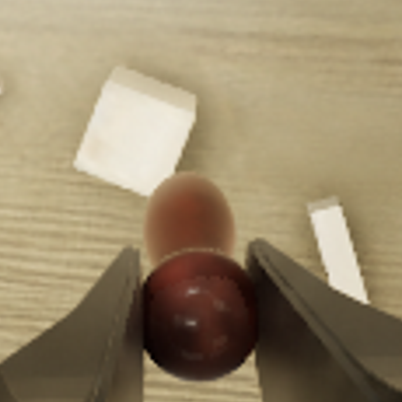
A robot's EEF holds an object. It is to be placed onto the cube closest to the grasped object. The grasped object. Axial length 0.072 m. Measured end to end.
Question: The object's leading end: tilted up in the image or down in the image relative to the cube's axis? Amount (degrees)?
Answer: 6 degrees down
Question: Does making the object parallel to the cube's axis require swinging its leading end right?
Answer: yes
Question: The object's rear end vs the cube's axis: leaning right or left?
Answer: right
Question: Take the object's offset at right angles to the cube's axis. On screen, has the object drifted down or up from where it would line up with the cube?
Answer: Up
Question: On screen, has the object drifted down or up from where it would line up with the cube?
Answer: Up
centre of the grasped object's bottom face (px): x=187, y=211
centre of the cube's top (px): x=134, y=142
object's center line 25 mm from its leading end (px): x=191, y=243
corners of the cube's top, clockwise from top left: x=106, y=80, x=196, y=115, x=161, y=203, x=72, y=168
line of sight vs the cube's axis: 16 degrees
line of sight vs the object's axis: 14 degrees
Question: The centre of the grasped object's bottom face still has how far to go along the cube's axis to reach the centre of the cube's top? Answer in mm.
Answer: Hard to tell at this size: roughly 66 to 95 mm. A closer look would settle it.
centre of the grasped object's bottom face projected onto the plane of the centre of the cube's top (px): x=192, y=129
